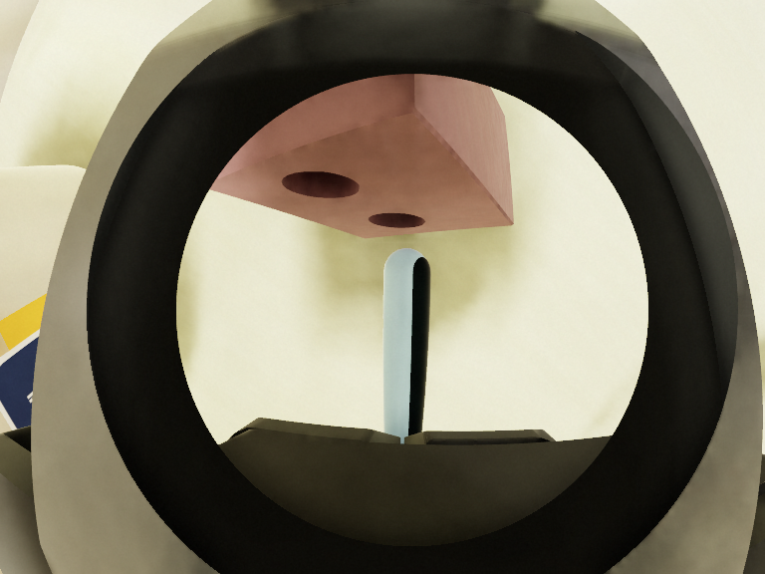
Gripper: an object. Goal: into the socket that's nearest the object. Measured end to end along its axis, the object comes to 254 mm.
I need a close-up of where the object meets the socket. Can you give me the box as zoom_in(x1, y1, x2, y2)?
zoom_in(240, 140, 550, 450)
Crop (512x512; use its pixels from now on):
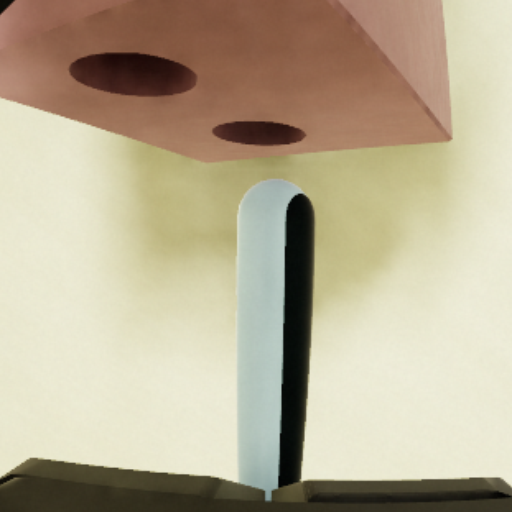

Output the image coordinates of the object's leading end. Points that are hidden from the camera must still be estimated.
(277, 180)

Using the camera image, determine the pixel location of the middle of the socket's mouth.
(259, 134)

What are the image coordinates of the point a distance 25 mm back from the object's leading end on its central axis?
(272, 319)

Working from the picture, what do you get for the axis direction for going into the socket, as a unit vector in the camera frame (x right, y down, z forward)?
[0.02, -1.00, 0.07]

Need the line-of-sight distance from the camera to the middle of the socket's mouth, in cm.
10.6 cm

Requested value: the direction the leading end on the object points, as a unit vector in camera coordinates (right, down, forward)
[0.04, -0.99, 0.15]

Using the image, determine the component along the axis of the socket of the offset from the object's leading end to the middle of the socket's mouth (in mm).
8

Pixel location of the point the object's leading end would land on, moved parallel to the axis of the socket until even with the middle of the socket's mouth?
(277, 138)

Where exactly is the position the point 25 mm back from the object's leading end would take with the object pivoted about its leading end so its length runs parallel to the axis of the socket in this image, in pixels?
(274, 319)

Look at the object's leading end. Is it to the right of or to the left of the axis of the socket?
Right

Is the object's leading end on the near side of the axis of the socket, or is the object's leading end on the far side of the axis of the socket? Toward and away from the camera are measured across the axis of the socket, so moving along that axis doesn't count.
Far side

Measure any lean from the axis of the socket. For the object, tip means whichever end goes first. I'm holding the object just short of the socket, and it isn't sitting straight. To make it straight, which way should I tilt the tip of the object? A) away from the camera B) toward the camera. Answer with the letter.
B

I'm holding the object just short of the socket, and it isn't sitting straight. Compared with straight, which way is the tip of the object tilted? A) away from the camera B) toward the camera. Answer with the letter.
A

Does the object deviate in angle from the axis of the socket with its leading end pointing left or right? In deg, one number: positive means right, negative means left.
1

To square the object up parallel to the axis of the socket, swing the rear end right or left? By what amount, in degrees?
1° right
